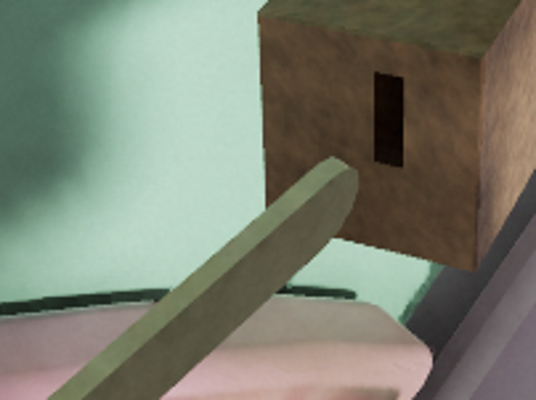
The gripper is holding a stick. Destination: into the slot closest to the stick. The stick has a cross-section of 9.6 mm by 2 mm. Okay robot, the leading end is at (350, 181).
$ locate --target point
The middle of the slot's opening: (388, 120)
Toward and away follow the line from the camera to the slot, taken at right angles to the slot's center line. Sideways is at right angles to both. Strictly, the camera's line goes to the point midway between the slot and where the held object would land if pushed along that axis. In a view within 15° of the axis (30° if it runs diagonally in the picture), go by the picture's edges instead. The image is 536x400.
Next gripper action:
Swing the stick's rear end 10° right and 9° to the near side, pivoting on its leading end. Turn it 11° counterclockwise, as seen from its rear end. Move the stick 2.4 mm to the far side. Then guide it straight in.
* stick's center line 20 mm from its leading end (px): (215, 301)
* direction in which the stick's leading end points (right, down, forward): [0.65, -0.49, 0.58]
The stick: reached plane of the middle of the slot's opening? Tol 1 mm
no
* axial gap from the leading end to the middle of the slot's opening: 13.7 mm
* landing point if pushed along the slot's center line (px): (402, 107)
